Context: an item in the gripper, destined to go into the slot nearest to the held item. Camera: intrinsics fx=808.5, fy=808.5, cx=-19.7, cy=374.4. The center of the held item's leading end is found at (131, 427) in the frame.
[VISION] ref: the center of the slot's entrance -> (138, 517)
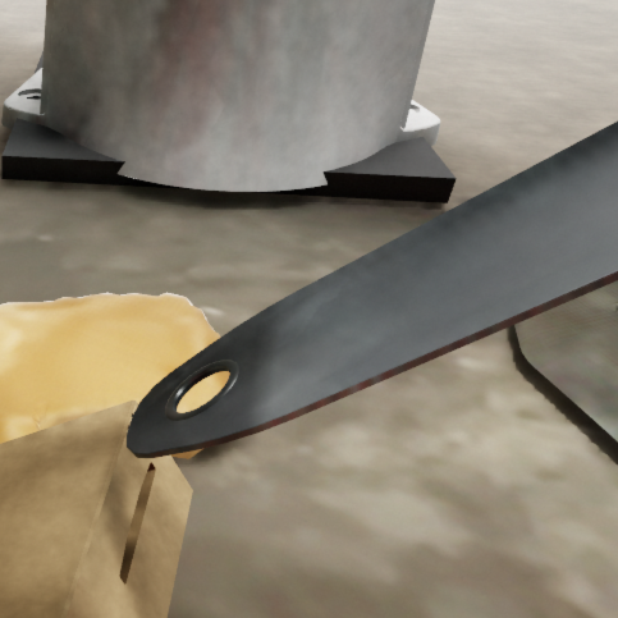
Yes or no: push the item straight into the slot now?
No. Swing the item's tail end 7.4 degrees down in the image and 4.3 degrees farther from the camera, pivoting on its leading end. Move the item 11 mm down in the image and 5 mm farther from the camera. Then guide it straight in.
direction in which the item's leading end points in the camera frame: [-0.68, 0.42, 0.59]
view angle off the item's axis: 60.9 degrees
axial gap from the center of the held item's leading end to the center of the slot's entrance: 5 mm
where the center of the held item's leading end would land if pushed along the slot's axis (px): (96, 438)
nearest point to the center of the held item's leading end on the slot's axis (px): (173, 508)
